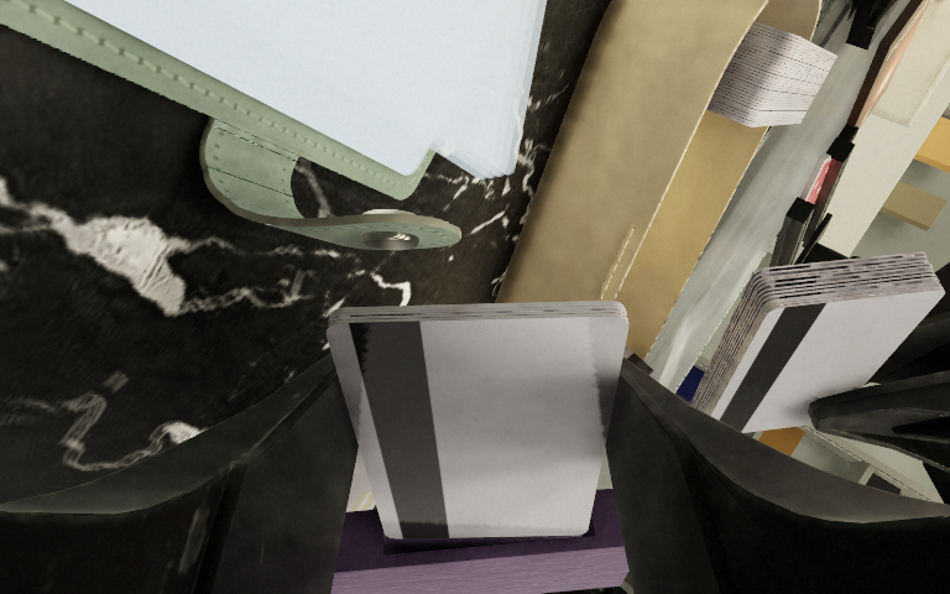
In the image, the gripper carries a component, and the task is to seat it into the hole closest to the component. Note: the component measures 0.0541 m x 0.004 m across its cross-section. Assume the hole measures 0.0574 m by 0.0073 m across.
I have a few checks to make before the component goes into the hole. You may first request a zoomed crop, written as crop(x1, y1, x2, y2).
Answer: crop(260, 174, 680, 594)
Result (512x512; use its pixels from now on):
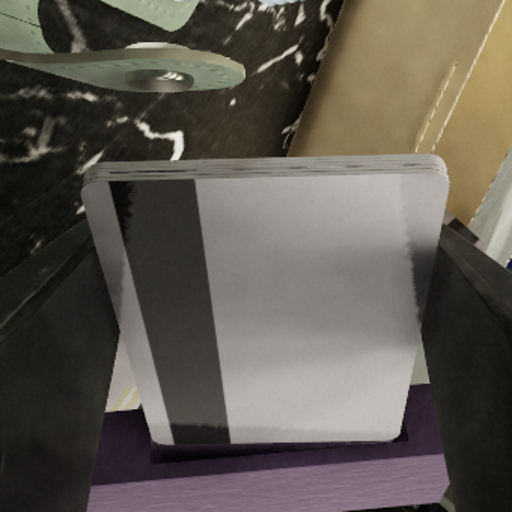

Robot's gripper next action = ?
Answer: Tilt the component's rear end 7.4° toward the viewer, pivoting on its leading end. Twist it 4.0° anticlockwise, as seen from its rear end. Then slide it straight in.
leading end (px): [275, 434]
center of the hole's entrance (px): [278, 435]
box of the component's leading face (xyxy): [156, 423, 395, 445]
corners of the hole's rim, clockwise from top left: [150, 430], [402, 408], [409, 441], [150, 464]
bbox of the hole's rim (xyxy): [150, 408, 409, 464]
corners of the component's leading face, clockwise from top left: [158, 427], [393, 423], [395, 440], [156, 445]
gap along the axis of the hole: 0.15 cm
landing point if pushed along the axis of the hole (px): [276, 436]
